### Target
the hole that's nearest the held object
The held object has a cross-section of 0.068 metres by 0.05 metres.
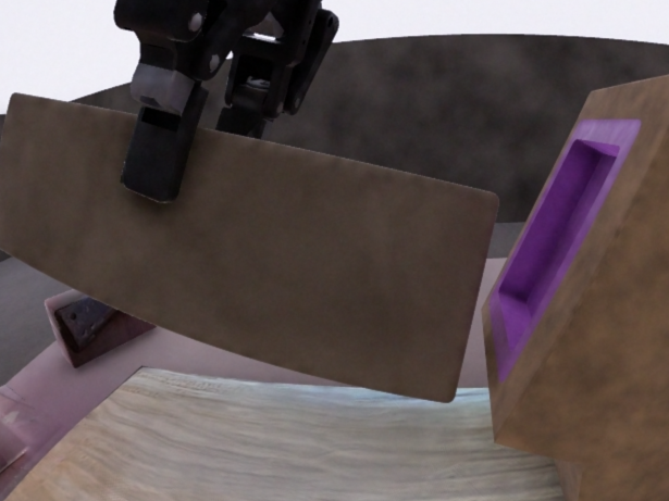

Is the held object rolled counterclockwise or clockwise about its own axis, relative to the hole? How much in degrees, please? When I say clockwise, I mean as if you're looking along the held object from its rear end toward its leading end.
counterclockwise, 12°
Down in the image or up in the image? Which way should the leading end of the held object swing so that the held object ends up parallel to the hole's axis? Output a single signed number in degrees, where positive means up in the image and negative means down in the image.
-11
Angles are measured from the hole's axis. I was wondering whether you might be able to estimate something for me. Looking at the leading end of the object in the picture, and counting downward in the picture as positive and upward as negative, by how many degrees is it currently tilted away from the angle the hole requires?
-11°
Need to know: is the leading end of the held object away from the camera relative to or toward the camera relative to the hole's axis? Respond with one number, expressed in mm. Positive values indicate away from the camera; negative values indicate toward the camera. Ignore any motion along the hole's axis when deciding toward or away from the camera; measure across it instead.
9
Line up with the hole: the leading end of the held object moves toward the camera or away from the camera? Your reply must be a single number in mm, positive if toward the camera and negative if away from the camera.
9
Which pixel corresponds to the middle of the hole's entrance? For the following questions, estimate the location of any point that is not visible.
[548, 233]
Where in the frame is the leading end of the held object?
[468, 289]
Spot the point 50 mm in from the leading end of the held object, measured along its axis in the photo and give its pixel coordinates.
[330, 259]
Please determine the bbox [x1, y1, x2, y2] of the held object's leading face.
[445, 195, 502, 406]
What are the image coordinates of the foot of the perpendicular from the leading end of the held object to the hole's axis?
[507, 214]
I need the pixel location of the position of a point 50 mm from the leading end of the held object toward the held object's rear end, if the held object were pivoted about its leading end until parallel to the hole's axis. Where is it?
[338, 232]
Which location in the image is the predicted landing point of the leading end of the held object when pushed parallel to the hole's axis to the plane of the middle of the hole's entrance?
[508, 306]
